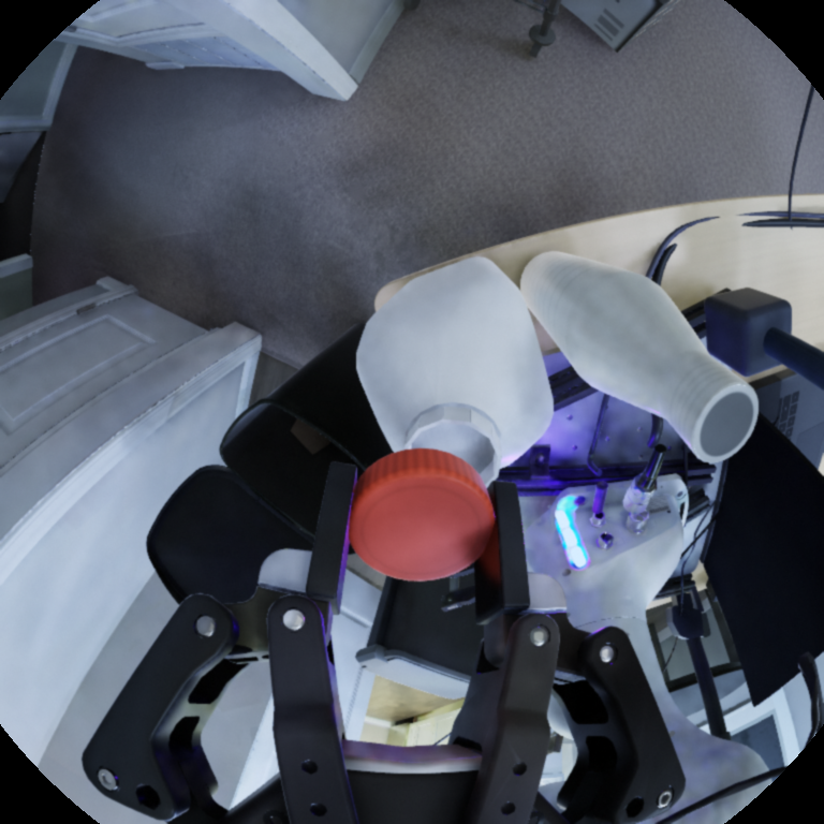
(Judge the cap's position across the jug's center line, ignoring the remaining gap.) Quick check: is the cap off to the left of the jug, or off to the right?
It's off to the left.

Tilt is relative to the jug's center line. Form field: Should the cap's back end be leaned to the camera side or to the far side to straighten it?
The back end should be leaned 7° to the far side.

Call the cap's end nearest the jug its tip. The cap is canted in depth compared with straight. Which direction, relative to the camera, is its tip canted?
Away from the camera

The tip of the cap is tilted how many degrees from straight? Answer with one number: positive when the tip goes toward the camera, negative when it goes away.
-7°

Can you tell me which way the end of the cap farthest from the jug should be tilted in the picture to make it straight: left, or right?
Left
